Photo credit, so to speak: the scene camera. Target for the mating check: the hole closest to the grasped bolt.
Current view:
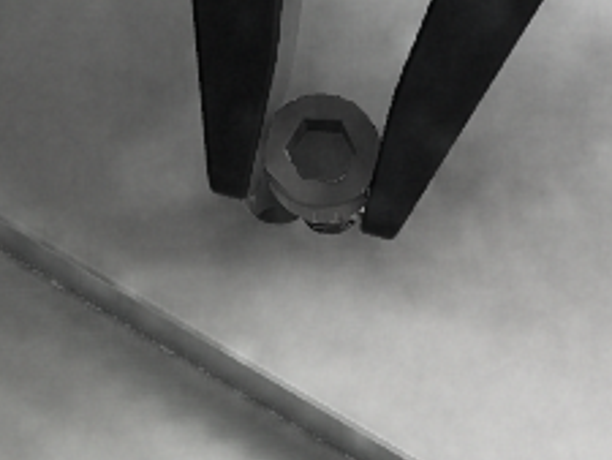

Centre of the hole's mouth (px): [277, 193]
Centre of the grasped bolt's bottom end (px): [330, 204]
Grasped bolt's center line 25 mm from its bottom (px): [322, 157]
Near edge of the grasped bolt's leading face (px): [332, 236]
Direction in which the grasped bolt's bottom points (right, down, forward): [-0.13, 0.13, 0.98]
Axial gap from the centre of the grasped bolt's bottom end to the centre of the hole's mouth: 0.94 cm
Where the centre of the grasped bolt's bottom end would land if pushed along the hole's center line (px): [330, 233]
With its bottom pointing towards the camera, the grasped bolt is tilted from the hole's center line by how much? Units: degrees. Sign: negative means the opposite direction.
-13
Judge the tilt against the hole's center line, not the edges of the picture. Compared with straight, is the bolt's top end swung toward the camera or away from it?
The top end is swung toward the camera.
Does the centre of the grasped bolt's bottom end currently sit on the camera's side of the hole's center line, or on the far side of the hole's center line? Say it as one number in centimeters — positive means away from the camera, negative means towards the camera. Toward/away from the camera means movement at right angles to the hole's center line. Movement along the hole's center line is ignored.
-0.62
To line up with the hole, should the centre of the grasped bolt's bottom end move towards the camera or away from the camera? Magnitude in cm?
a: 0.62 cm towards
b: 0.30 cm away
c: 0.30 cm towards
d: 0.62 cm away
d
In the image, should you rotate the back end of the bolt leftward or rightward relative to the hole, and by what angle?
Rightward, 3°
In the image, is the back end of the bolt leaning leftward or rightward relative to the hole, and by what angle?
Leftward, 3°
